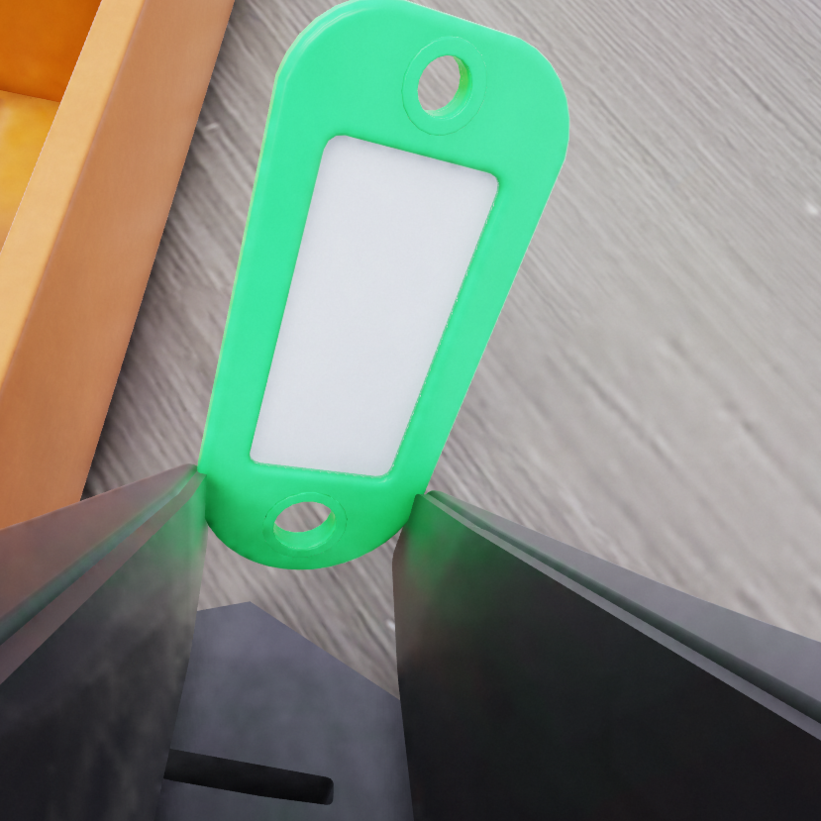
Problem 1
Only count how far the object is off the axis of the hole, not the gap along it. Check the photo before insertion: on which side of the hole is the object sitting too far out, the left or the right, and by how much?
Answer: The right, 0.6 mm
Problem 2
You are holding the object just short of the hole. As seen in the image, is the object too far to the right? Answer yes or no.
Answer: Yes
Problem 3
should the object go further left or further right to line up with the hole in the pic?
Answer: further left
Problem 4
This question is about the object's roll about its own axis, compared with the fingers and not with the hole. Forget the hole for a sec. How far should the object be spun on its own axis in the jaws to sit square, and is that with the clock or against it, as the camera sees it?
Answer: 9 degrees with the clock
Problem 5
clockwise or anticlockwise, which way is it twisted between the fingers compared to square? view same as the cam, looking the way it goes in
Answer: anticlockwise
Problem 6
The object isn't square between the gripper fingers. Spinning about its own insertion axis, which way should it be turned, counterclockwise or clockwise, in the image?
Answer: clockwise
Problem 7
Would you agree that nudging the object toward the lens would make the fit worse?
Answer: No
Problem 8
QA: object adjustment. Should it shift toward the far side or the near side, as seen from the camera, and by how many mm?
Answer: Near side, 15.5 mm
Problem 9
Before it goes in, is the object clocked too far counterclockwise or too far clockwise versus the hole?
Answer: counterclockwise
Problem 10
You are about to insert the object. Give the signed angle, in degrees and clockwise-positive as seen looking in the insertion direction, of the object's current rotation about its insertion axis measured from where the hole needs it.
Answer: -12°
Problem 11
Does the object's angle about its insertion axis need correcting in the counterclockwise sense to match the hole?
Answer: No.
